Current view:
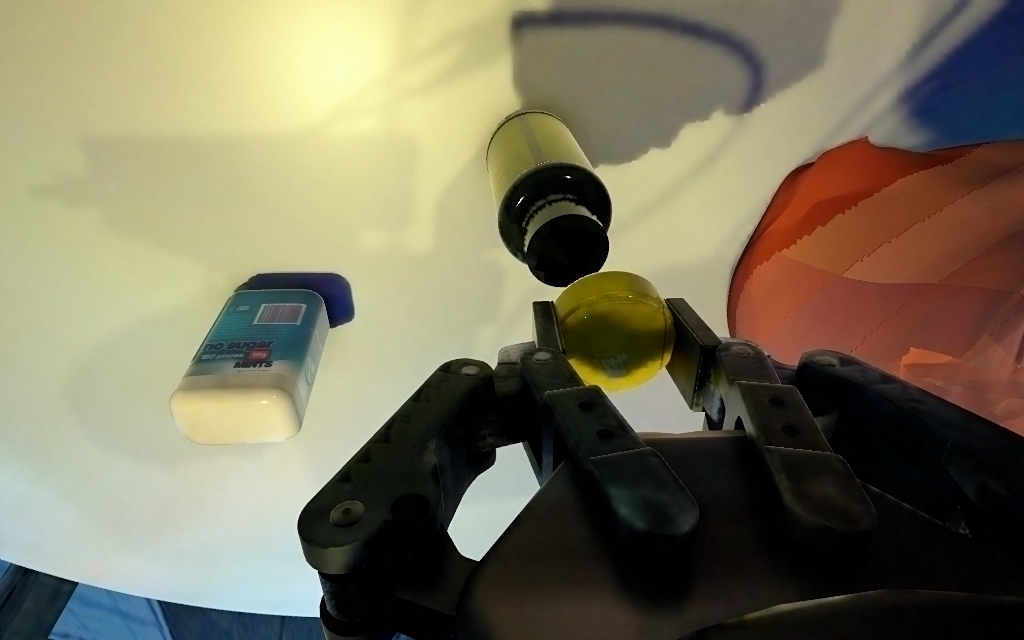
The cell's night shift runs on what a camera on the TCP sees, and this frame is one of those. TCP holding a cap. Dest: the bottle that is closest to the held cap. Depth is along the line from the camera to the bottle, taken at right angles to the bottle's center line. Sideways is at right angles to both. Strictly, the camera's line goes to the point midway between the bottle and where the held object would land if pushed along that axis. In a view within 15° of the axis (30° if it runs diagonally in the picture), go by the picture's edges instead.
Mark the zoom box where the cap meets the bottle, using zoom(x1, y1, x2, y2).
zoom(500, 150, 760, 410)
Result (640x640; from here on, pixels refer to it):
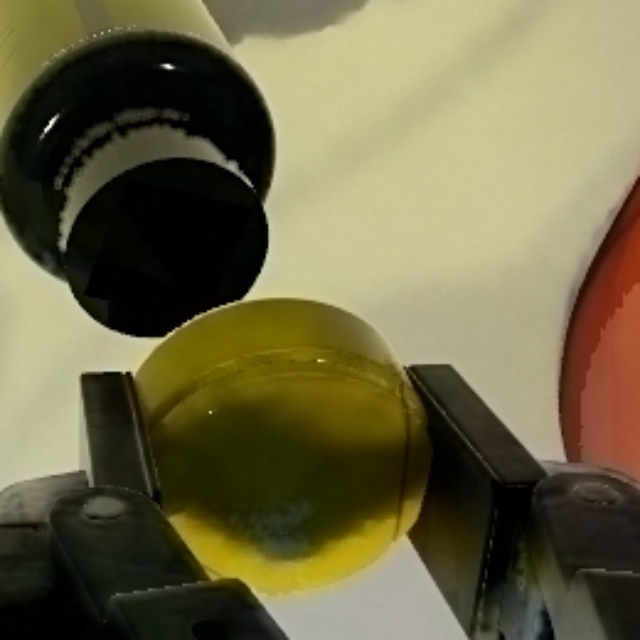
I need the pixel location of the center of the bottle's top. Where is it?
[166, 252]
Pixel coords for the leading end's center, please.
[260, 414]
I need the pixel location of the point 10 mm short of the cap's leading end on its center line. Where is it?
[274, 461]
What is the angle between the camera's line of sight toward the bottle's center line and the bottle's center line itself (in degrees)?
33
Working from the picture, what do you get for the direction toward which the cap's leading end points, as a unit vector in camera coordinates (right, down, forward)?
[-0.03, -0.64, 0.77]
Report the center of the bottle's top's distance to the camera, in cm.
19.2 cm
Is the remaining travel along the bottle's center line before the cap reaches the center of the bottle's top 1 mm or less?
no
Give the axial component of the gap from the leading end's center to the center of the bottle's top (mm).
33.0
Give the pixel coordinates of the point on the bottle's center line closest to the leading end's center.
[214, 375]
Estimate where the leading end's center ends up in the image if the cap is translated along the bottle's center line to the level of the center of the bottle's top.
[208, 288]
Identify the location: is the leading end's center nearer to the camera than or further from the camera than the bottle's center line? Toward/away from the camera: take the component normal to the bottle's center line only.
further
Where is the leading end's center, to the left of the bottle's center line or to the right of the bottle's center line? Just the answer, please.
right
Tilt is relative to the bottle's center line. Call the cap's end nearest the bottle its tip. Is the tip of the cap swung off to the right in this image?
Yes.
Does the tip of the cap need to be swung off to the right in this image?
No.
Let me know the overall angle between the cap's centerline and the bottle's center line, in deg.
4
